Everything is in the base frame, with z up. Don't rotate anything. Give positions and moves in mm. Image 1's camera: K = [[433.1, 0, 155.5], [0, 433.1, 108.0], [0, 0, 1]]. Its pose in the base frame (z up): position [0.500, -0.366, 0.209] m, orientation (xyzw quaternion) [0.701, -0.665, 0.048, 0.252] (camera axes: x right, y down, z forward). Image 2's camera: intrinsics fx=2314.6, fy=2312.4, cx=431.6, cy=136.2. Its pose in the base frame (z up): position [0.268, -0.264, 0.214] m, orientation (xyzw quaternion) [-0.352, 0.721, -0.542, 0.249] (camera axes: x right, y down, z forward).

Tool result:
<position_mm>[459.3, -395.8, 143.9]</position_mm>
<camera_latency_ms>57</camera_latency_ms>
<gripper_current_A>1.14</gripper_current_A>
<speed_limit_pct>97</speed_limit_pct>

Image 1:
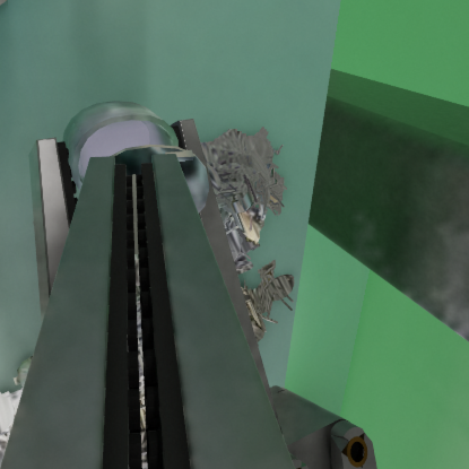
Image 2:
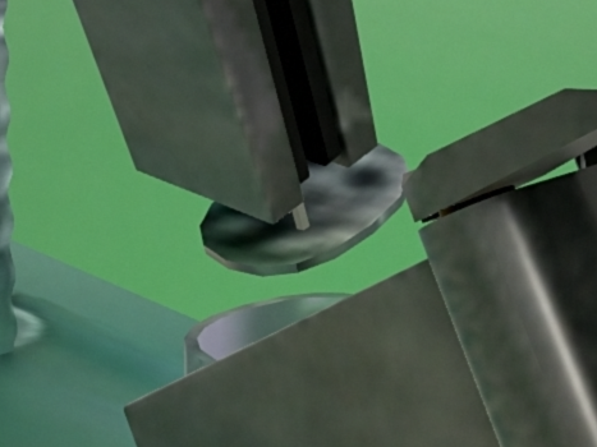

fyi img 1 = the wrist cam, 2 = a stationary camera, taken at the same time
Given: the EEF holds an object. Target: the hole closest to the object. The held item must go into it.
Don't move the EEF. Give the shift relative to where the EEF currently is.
[0.0, 0.0, 0.0]
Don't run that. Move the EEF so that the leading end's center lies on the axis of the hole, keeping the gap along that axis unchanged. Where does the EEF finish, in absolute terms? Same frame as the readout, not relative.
[459.2, -395.8, 143.9]
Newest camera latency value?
57 ms
